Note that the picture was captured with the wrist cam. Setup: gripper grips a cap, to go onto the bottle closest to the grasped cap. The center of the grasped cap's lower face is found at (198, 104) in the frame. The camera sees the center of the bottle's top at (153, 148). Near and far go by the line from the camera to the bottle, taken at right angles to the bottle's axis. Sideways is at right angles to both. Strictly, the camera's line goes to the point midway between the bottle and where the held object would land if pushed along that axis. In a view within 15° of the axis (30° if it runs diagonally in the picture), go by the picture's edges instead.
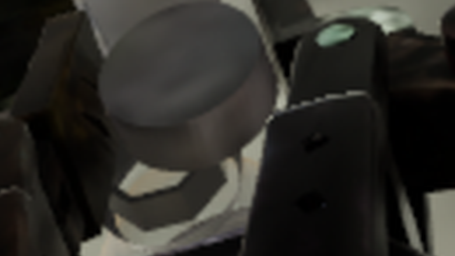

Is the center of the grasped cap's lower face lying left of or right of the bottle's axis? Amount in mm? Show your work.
Bottom at (198, 104), bottle at (153, 148)
Gap along the axis ≈ 6.1 mm
Pushed straight on, it lands at (209, 128)
Its miss has a component of 58.6 px right
Scale that way ≈ 5.93 px/mm
Offset = 58.6 / 5.93 = 9.9 mm
Answer: 9.9 mm right

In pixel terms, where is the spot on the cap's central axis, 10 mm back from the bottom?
(179, 63)

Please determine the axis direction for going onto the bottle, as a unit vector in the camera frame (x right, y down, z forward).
[0.28, 0.78, 0.56]

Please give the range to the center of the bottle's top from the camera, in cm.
17.2 cm

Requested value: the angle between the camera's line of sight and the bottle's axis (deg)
45

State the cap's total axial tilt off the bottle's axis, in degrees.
1
